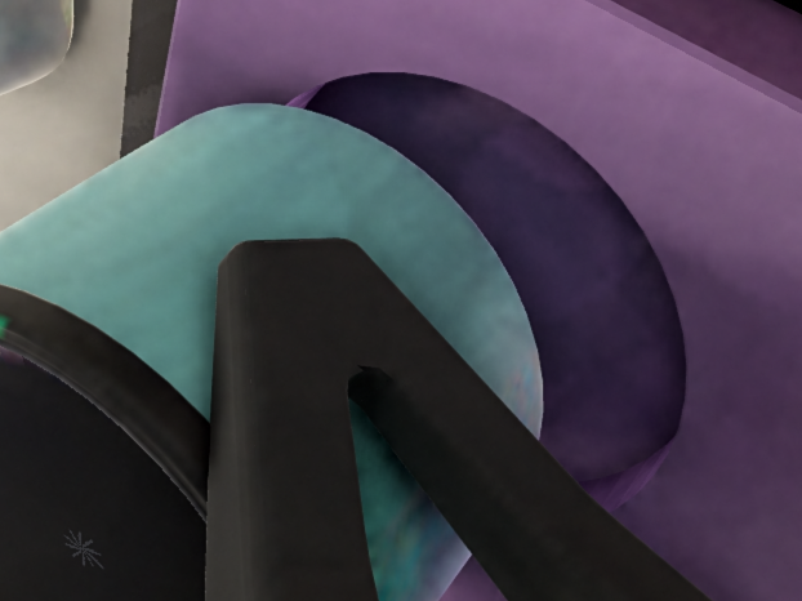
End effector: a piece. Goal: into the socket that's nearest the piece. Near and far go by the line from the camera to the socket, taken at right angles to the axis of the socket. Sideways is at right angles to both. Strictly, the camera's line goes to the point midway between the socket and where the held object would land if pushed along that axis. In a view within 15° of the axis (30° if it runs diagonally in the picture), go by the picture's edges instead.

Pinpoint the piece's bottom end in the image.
x=323, y=325

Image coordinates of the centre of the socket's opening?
x=433, y=316

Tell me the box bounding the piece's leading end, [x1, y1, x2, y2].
[138, 100, 547, 523]

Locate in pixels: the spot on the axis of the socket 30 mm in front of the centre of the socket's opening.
x=295, y=451

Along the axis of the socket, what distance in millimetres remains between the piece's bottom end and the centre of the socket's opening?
6 mm

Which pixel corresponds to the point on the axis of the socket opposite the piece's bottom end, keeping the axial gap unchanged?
x=408, y=340

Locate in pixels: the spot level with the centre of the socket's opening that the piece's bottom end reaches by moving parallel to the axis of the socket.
x=349, y=302

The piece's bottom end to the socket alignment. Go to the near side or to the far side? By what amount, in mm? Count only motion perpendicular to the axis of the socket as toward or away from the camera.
near side, 10 mm

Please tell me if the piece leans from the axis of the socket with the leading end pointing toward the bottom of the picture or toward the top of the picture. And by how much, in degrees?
up, 1°

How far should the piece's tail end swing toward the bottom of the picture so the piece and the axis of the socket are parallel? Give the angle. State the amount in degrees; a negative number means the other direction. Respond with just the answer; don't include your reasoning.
-1

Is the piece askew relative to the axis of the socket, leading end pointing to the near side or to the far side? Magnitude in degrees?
far side, 1°

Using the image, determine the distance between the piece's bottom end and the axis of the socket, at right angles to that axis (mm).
13 mm
